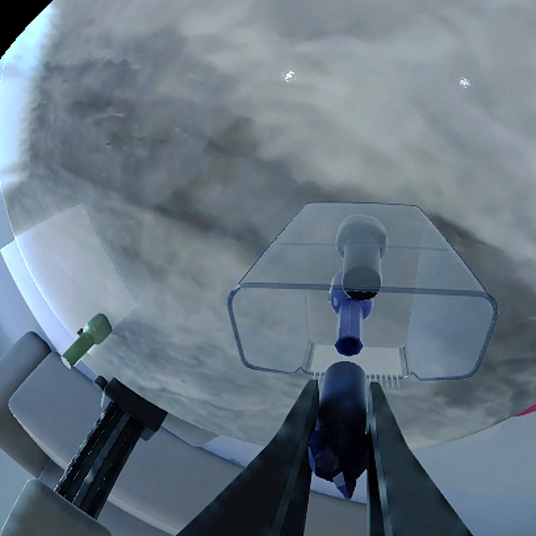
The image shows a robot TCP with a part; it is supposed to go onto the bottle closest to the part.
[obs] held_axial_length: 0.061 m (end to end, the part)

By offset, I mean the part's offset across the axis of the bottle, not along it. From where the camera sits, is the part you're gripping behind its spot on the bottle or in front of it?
In front
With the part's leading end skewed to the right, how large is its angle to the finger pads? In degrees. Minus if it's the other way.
+1
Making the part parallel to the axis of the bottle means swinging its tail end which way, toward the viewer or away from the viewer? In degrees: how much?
14° away
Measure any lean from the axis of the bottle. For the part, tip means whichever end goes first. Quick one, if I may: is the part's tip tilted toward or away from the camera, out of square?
Away
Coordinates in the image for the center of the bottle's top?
[348, 346]
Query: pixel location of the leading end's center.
[345, 379]
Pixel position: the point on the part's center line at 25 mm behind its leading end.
[342, 412]
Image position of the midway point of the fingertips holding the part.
[343, 389]
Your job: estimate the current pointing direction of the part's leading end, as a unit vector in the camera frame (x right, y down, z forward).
[0.10, -0.30, 0.95]
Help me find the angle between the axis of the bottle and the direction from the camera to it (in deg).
41
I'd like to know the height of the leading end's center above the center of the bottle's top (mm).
27.9
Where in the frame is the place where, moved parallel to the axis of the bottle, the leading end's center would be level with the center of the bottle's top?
[348, 342]
